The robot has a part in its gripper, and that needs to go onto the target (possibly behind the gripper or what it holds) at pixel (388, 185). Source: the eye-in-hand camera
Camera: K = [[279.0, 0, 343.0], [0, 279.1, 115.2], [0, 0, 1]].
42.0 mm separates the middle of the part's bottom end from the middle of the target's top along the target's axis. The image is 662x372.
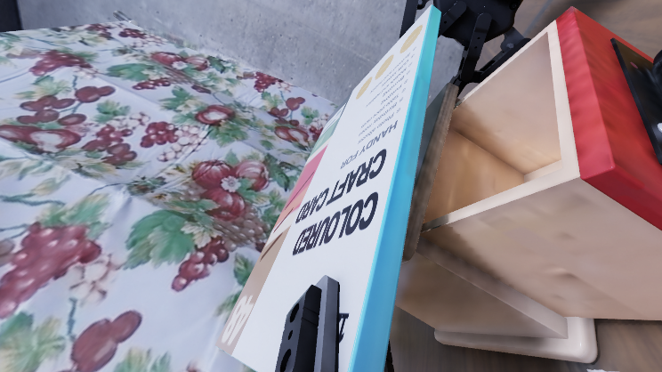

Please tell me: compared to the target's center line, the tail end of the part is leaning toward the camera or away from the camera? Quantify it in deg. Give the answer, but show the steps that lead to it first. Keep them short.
If it were straight, the part would be seen about 89° from end-on
It's seen about 74° from end-on
Its tail end leans 89 - 74 = 15° toward the camera, so its leading end points away from the camera
Answer: Toward, 15°
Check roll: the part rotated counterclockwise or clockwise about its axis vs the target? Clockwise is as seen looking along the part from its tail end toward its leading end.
Counterclockwise
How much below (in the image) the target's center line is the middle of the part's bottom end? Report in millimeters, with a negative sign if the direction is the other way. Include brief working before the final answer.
Leading end at (342, 170), target at (388, 185)
Gap along the axis ≈ 42.0 mm
Pushed straight on, it lands at (384, 193)
Its miss has a component of 9.5 px down in the image
Scale that way ≈ 1.14 px/mm
Offset = 9.5 / 1.14 = 8.3 mm
Answer: +8.3
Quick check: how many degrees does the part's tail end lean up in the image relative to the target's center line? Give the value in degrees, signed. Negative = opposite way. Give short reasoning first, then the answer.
Leading end at (342, 170)
10 mm back along its center line: (333, 164)
If it were straight, that would be at (332, 165)
The difference has a component of 0.6 px up in the image
At about 1.14 px/mm, that's 0.6 / 1.14 = 0.5 mm
Its tail end leans asin(0.5 / 10) = 3° that way, so its leading end points down in the image
Answer: +3
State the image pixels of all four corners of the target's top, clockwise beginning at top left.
(449, 78), (395, 249), (333, 281), (385, 159)
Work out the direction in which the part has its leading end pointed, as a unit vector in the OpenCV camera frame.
[0.82, 0.55, 0.18]
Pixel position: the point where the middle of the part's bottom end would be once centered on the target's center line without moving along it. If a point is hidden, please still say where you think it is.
(347, 162)
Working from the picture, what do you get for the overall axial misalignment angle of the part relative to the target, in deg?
16°
